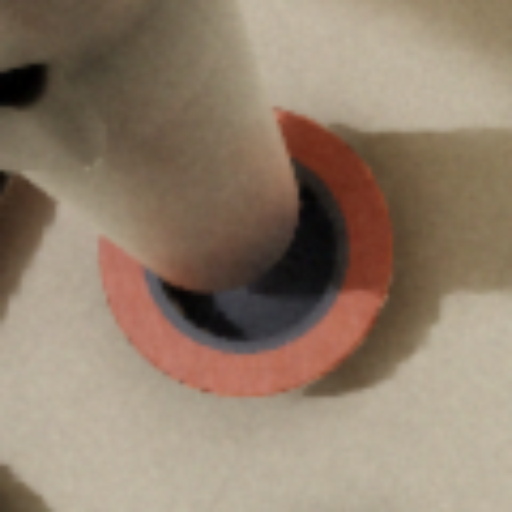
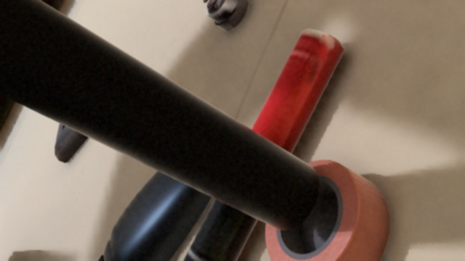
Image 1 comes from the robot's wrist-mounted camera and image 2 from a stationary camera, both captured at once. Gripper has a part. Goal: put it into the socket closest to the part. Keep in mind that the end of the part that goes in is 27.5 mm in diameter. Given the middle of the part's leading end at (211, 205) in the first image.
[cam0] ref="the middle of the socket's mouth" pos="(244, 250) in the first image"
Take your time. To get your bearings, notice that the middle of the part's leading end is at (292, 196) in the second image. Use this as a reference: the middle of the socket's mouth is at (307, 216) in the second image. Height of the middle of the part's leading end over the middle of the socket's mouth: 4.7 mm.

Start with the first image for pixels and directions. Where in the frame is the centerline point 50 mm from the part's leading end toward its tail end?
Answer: (177, 158)
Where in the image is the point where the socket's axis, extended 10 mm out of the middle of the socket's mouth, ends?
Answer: (240, 246)
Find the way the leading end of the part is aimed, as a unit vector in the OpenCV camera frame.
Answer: [0.17, 0.31, 0.94]
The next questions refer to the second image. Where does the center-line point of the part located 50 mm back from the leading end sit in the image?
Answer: (191, 140)
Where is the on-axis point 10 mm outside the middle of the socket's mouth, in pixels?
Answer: (289, 207)
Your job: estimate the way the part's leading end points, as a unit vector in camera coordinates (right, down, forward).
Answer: [0.74, 0.44, 0.51]
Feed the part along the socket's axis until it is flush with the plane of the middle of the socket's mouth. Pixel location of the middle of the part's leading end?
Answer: (300, 200)
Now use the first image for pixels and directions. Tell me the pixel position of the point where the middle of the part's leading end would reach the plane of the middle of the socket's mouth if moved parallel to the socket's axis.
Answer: (214, 207)
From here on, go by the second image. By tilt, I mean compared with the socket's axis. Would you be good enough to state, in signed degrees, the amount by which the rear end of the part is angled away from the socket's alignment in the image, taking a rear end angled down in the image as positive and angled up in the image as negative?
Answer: -2°
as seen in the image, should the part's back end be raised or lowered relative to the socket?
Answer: it should be lowered.
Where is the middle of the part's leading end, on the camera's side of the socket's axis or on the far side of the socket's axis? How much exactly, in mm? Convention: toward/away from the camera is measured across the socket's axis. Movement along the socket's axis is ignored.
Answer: far side, 7.2 mm
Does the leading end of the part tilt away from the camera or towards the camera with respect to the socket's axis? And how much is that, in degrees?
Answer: towards, 1°
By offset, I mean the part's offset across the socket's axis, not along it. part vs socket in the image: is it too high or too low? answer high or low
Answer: high
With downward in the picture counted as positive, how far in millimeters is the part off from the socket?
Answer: -4.4 mm
